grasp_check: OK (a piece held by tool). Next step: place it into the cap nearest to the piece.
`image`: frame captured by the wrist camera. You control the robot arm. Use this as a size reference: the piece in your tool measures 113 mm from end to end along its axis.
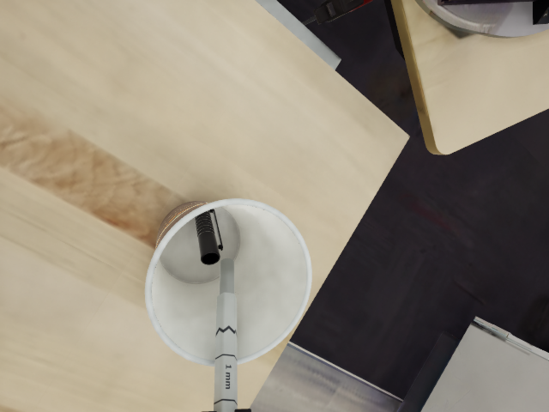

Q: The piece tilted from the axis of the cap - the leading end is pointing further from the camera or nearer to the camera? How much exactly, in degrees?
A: further, 1 degree
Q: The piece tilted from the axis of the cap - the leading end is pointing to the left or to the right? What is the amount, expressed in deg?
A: right, 10 degrees
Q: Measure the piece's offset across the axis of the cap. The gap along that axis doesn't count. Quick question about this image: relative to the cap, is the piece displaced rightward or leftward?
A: It's displaced rightward.
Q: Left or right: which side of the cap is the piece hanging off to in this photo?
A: right
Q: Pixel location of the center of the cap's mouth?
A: [210, 258]
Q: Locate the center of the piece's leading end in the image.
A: [227, 263]
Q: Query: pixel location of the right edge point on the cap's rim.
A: [218, 256]
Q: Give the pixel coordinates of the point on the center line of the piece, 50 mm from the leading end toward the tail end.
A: [226, 334]
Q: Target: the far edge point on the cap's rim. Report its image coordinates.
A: [211, 263]
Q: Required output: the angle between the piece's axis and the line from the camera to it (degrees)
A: 48 degrees
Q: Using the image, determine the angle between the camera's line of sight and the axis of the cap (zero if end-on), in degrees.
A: 48 degrees
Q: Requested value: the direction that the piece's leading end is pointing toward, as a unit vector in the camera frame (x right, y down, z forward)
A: [-0.08, -0.65, 0.76]
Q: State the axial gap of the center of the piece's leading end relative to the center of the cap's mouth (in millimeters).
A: 6.2 mm
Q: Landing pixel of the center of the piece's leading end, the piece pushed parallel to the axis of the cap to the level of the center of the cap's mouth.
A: [225, 255]
